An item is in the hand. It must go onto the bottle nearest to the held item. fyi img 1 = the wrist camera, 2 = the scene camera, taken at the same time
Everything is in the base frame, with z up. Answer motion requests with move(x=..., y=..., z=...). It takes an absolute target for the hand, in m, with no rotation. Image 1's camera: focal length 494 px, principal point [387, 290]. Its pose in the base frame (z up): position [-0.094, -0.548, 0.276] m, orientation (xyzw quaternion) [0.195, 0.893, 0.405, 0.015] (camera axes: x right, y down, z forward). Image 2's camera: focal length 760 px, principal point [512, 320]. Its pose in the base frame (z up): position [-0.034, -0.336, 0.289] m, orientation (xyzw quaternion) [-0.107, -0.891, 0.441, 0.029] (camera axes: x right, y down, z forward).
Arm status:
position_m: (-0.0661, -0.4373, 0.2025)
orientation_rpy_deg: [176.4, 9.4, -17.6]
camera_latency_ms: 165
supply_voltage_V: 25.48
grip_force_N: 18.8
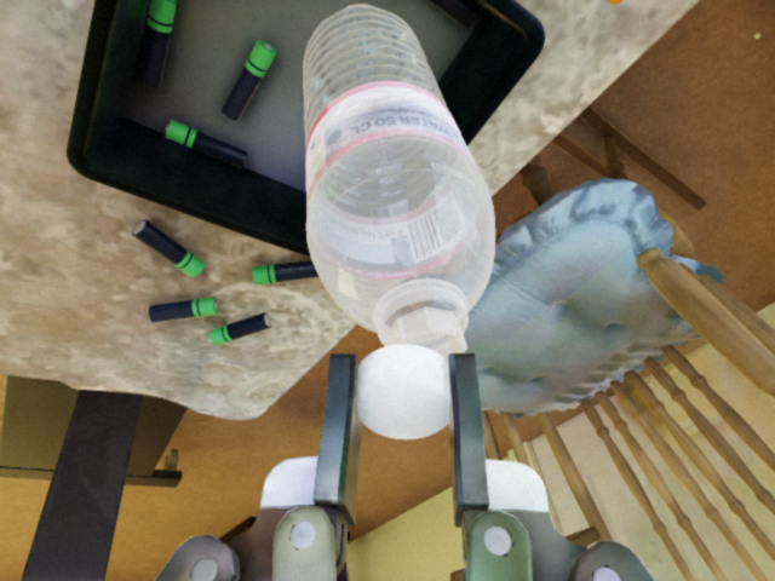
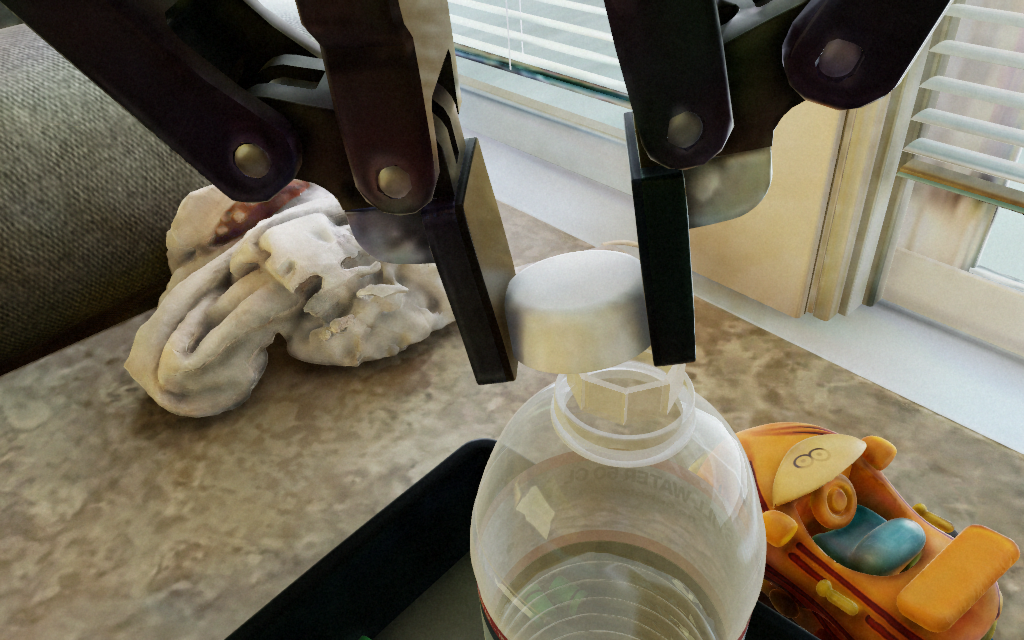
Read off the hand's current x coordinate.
-0.0661 m
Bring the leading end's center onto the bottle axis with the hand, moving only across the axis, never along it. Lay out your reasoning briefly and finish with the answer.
Now at (-0.0661, -0.4373, 0.2025)
Move by (-0.0079, 0.0006, 0.0000)
x: -0.0661 - 0.0079 = -0.0740
y: -0.4373 + 0.0006 = -0.4367
z: 0.2025 + 0.0000 = 0.2025
=> move(x=-0.0740, y=-0.4367, z=0.2025)
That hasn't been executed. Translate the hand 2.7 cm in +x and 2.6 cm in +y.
move(x=-0.0391, y=-0.4113, z=0.2025)
